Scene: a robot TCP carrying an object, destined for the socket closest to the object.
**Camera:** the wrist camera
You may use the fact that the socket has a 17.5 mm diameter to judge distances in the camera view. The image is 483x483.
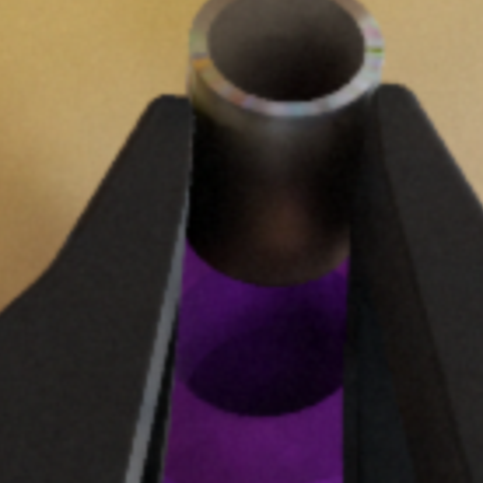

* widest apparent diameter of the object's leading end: 181 px
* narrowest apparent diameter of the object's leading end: 138 px
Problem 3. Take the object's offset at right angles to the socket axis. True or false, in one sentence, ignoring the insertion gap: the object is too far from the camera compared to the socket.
False, it is not too far from the camera.
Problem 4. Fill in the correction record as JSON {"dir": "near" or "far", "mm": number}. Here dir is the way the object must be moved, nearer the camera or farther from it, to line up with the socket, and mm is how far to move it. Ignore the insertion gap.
{"dir": "far", "mm": 0.6}
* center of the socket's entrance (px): (267,332)
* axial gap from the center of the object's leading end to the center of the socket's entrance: 16.5 mm
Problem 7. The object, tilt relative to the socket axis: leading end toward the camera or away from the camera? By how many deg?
0°
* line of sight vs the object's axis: 40°
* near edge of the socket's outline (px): (280,415)
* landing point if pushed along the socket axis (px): (288,335)
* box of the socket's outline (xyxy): [167, 253, 368, 416]
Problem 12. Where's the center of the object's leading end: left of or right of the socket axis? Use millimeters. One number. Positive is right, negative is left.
1.7
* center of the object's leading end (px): (270,216)
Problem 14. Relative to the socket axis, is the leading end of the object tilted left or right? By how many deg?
left, 9°
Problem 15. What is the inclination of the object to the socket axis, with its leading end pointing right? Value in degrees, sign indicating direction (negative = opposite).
-9
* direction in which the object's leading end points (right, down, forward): [-0.05, 0.64, 0.77]
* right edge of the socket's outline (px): (368,317)
